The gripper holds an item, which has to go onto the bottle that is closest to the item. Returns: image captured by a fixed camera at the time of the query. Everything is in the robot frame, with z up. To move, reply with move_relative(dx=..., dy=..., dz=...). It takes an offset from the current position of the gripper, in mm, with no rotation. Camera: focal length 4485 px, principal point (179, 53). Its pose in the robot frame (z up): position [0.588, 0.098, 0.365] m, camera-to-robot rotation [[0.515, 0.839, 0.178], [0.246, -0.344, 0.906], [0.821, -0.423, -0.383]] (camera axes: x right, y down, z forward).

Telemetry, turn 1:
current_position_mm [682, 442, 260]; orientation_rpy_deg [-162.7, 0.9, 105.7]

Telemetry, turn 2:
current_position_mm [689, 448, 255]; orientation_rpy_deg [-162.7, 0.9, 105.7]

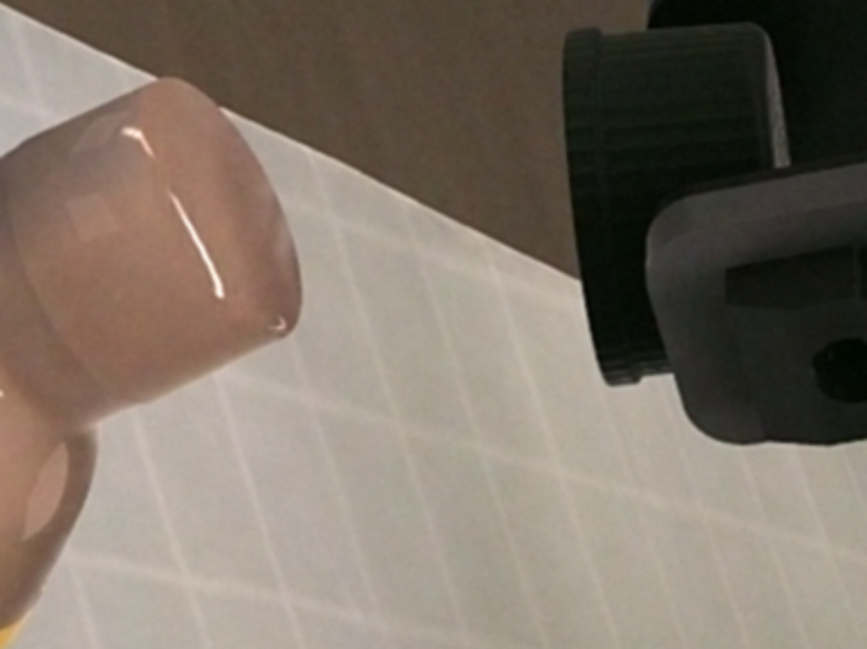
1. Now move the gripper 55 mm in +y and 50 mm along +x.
move_relative(dx=50, dy=55, dz=0)
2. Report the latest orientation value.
[-162.7, 0.9, 105.7]
